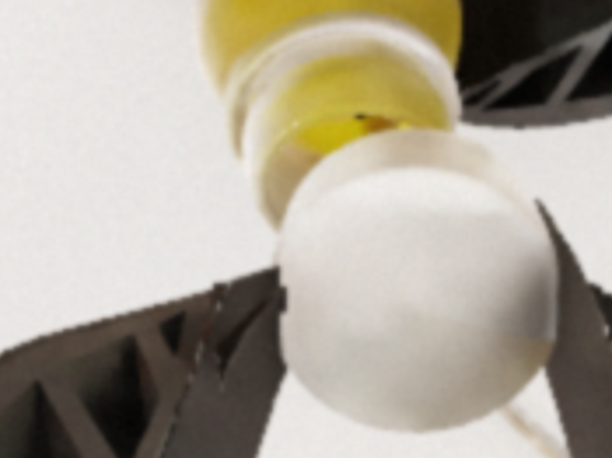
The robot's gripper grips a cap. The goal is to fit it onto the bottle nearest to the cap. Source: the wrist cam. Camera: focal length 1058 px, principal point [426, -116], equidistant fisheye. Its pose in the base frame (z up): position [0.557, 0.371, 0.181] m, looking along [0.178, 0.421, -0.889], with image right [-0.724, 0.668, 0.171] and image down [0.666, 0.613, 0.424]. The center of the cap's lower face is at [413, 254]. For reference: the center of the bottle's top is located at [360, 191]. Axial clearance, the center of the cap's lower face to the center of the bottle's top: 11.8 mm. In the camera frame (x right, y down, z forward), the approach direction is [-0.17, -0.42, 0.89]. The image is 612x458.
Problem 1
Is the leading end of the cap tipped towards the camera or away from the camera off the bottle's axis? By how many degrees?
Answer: Away, 26°

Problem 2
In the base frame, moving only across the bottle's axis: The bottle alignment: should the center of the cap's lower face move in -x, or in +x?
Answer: +x

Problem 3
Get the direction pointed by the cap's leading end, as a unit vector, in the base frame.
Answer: [0.19, 0.39, -0.90]

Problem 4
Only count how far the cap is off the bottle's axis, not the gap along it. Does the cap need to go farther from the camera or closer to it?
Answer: Closer to the camera, by 0.9 mm.

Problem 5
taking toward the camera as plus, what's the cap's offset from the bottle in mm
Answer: -0.9 mm

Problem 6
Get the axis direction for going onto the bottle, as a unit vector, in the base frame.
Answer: [0.00, 0.00, -1.00]

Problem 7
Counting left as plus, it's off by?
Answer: -4.7 mm

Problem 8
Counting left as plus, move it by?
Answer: 4.7 mm

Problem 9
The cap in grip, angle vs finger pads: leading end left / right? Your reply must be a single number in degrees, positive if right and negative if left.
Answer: 0

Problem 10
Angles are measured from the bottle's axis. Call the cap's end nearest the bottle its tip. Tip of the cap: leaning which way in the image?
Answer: Right

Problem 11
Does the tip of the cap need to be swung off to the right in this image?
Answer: No.
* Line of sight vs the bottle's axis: 42°
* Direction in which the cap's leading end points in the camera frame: [-0.03, -0.01, 1.00]
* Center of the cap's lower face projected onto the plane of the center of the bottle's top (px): [398, 189]
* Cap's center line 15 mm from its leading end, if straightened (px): [436, 350]
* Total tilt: 26°
